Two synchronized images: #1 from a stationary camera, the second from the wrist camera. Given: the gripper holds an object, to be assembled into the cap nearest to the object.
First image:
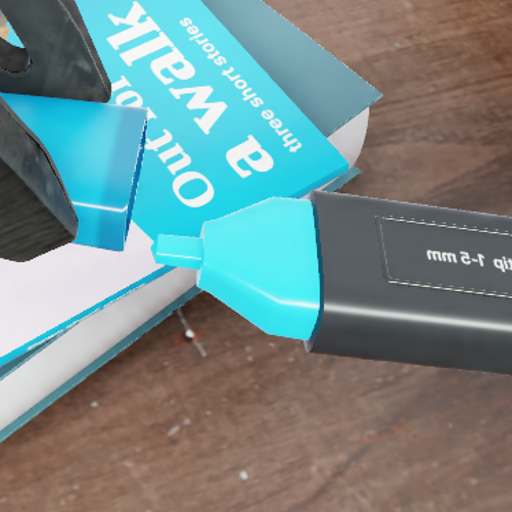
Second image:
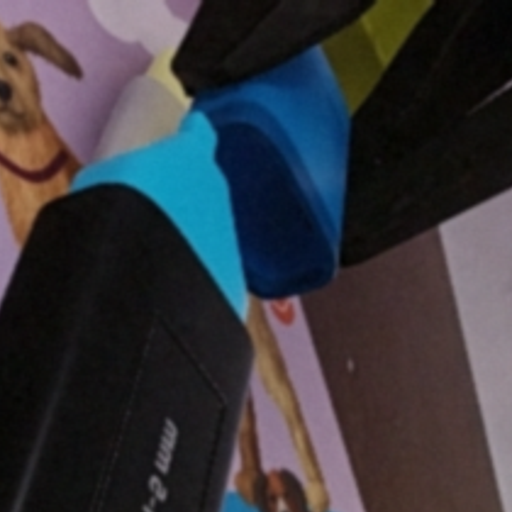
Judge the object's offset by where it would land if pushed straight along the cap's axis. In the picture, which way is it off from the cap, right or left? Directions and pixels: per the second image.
left

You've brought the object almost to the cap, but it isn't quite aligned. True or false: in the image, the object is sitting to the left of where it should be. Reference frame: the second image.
True

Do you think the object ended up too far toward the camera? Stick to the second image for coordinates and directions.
Yes

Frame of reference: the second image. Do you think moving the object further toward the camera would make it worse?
Yes

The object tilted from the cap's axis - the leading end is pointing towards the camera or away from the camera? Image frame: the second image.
towards

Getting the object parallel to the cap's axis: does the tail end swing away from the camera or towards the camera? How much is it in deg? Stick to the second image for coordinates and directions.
towards, 6°
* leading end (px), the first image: (150, 247)
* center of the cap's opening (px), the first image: (136, 177)
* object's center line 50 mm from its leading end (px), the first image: (459, 286)
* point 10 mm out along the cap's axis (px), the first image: (194, 186)
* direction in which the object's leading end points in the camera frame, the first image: [-0.99, -0.13, -0.07]
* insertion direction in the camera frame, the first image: [-0.99, -0.14, 0.02]
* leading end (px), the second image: (201, 123)
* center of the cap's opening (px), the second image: (255, 218)
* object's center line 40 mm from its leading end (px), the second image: (112, 414)
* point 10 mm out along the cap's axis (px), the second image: (242, 271)
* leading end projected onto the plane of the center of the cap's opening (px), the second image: (208, 101)
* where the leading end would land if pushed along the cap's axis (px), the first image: (121, 243)

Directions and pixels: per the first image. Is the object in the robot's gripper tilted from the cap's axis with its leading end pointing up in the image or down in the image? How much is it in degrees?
down, 1°

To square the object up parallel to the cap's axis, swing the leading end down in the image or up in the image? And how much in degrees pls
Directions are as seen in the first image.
up, 1°
